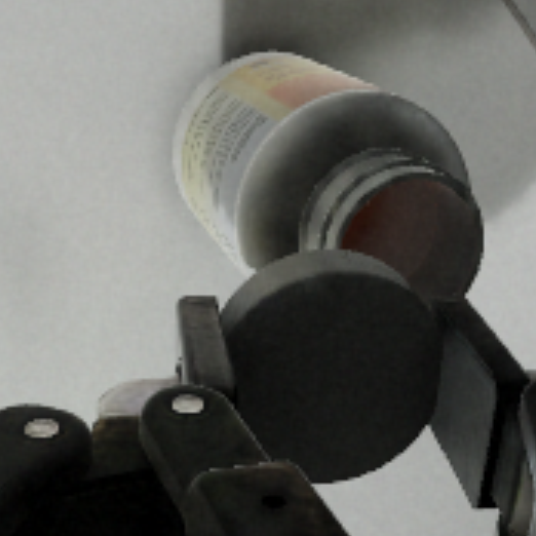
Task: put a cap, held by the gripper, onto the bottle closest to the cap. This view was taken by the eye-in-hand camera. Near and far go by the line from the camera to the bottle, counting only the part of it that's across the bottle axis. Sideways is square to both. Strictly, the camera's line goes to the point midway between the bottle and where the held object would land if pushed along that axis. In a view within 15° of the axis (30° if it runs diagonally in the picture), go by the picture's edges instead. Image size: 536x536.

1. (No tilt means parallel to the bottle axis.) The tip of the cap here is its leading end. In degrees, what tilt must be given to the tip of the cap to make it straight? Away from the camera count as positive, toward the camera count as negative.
-6.6°
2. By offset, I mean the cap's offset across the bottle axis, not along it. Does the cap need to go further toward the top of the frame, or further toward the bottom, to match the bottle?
Further toward the top
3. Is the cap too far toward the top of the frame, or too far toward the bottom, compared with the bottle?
Too far toward the bottom
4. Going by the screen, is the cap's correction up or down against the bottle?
The correction is up on the screen.
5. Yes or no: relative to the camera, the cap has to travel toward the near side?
No
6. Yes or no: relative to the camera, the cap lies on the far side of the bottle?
No
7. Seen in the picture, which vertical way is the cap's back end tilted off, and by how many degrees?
Down, 6.2°
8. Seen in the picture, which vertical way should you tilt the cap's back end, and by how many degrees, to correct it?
Up, 6.2°
